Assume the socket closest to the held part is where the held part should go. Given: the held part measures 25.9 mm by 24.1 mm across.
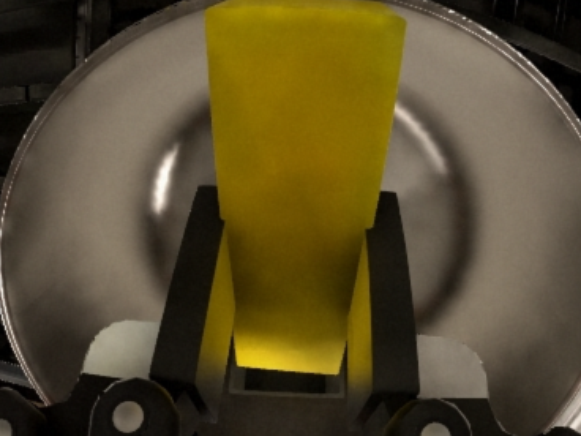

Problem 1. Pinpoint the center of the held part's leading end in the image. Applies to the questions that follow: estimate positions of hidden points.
[291, 334]
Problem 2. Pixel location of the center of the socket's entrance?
[288, 346]
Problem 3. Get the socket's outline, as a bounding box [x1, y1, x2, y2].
[233, 303, 340, 394]
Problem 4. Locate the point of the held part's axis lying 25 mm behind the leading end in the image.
[295, 266]
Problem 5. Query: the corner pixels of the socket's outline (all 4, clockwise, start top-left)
[242, 303], [337, 307], [340, 394], [233, 389]
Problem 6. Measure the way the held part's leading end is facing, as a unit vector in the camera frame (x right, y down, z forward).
[0.00, 0.68, 0.74]
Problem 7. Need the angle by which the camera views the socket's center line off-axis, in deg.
25
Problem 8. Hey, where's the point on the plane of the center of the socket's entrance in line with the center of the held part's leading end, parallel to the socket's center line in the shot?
[289, 352]
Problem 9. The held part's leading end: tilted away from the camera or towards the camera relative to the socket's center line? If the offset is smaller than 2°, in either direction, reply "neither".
towards
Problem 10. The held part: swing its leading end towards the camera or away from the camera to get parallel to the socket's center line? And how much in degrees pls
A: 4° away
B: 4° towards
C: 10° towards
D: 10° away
D
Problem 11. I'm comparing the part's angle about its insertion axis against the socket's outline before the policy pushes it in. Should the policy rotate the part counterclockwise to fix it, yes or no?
Yes.
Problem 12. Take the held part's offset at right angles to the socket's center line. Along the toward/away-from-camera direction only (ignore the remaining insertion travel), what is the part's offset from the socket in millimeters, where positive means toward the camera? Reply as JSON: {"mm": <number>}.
{"mm": 1.9}
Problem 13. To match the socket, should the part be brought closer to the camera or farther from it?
Farther
